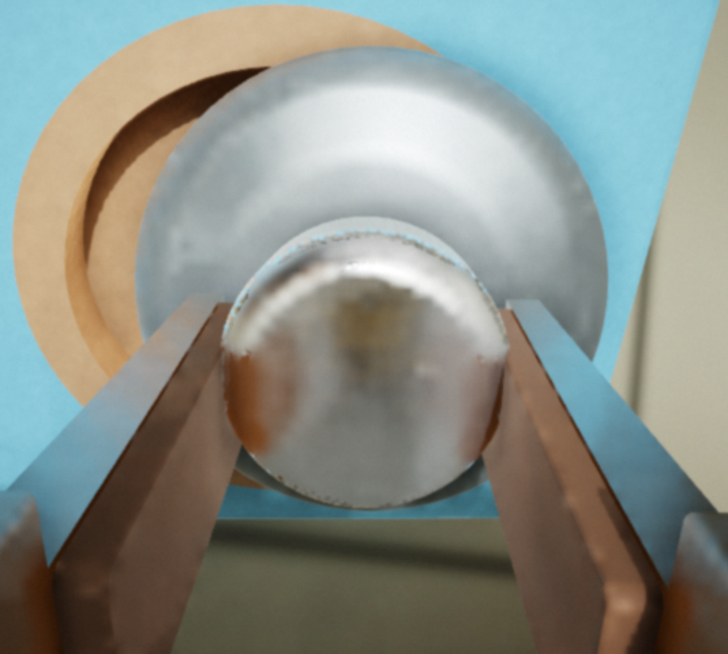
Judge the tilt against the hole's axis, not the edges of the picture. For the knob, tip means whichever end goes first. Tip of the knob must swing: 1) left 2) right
1
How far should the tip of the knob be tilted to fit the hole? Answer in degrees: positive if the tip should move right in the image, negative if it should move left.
-5°
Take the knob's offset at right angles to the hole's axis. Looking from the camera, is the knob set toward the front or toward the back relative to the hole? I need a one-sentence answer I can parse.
It is set toward the front.
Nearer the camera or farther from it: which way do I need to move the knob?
Farther from it.
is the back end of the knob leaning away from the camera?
no
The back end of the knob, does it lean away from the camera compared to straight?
No
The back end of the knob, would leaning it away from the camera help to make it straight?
Yes
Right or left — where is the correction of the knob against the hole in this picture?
Left
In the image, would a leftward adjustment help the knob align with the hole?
Yes
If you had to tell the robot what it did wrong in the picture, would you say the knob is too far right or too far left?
I'd say it's too far right.
